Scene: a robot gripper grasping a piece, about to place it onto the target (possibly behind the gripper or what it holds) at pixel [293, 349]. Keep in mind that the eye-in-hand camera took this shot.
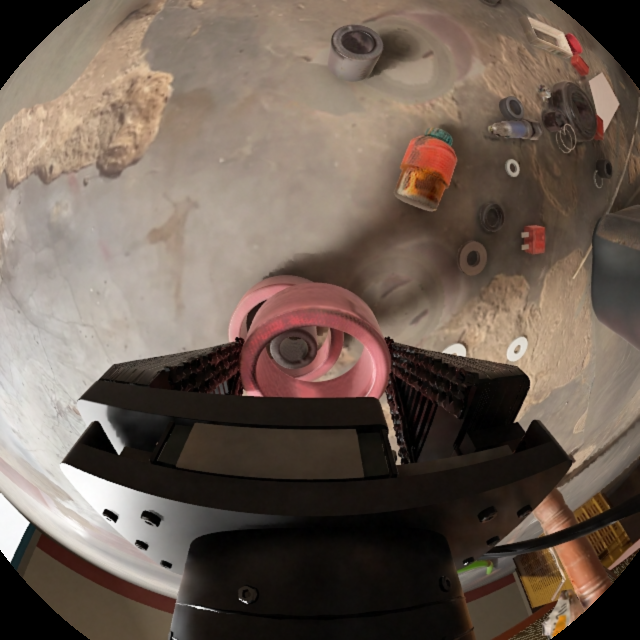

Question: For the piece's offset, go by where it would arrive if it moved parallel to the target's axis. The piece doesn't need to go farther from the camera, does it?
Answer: Yes, it does.
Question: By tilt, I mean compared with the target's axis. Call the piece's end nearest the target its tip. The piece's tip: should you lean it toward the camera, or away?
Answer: away
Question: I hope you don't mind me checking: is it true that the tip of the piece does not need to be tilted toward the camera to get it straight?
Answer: Yes
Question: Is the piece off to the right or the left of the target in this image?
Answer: The right
